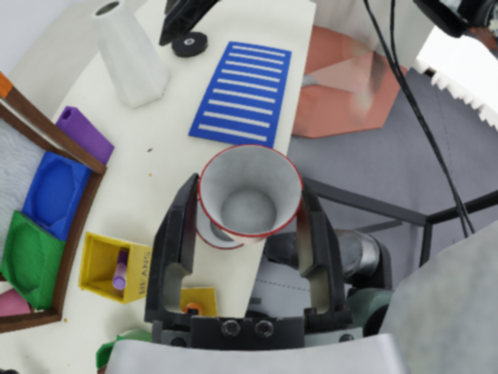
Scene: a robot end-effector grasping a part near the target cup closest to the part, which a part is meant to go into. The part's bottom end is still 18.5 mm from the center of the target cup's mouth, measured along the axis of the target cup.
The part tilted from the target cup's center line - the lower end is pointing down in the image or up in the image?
Down
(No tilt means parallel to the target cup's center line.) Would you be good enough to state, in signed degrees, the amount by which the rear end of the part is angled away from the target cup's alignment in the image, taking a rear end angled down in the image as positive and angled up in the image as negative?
-11°
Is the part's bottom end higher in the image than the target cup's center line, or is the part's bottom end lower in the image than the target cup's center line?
Lower
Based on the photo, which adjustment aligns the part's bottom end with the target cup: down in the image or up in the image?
Up
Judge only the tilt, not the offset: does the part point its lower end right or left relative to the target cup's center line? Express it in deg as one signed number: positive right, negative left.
0
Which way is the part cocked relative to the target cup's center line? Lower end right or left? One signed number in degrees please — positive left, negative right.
0
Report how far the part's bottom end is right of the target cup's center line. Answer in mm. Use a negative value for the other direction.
16.6
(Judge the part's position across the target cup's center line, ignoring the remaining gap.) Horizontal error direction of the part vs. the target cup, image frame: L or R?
R
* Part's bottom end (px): [248, 220]
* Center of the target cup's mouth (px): [226, 215]
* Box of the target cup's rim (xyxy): [195, 184, 258, 247]
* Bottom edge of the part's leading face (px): [248, 244]
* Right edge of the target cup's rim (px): [258, 215]
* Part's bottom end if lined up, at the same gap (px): [224, 210]
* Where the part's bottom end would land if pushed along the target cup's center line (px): [247, 223]
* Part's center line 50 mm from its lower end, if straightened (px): [250, 203]
